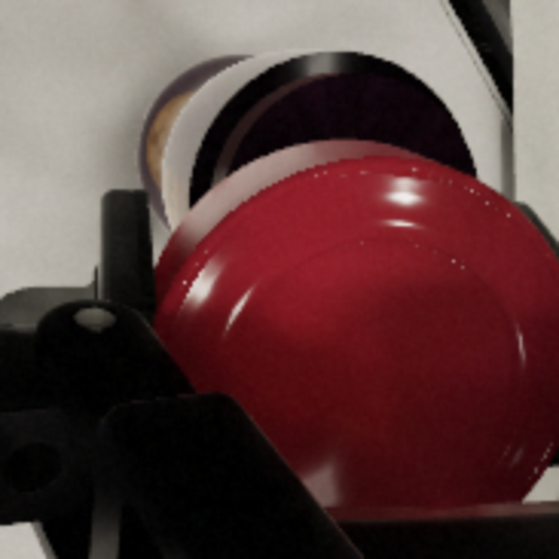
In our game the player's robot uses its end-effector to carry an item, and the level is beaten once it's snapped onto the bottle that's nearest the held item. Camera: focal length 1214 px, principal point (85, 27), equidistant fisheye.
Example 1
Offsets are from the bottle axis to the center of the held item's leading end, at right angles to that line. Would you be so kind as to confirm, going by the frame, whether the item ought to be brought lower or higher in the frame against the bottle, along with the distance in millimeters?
Higher, 11.6 mm
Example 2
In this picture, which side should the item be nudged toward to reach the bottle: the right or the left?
It should be nudged toward the right.
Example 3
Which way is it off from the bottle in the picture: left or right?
Left
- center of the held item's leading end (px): (336, 334)
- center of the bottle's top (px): (354, 208)
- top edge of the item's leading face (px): (341, 139)
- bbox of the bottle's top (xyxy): [221, 73, 479, 339]
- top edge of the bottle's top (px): (355, 71)
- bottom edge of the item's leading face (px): (328, 514)
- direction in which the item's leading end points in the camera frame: [0.02, 0.00, 1.00]
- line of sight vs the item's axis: 18°
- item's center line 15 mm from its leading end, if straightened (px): (369, 362)
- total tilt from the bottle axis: 4°
